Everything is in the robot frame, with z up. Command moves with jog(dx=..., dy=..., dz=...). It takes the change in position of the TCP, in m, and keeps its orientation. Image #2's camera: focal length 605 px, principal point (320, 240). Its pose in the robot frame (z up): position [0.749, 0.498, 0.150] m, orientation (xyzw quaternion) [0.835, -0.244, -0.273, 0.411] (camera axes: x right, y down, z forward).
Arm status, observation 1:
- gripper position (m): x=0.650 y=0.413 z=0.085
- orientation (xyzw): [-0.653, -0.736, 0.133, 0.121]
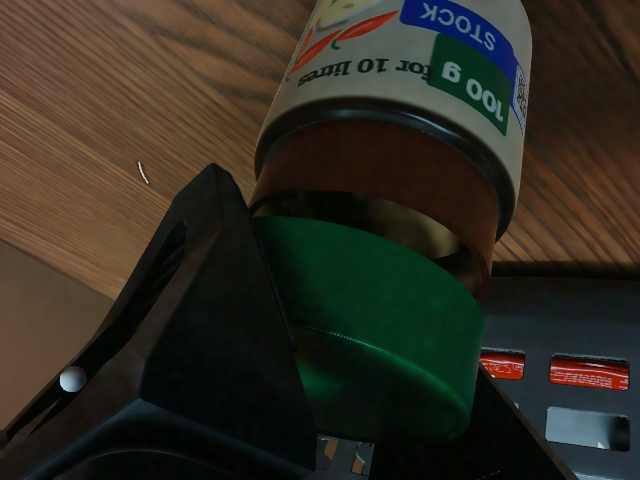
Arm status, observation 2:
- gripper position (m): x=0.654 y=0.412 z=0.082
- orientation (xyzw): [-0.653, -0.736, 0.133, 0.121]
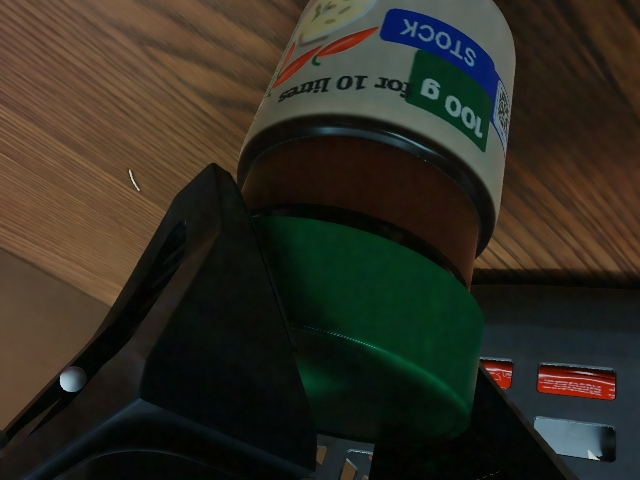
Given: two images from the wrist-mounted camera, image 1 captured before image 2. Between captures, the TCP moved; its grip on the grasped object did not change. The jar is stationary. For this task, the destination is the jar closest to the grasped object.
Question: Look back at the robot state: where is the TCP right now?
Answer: x=0.654 y=0.412 z=0.082
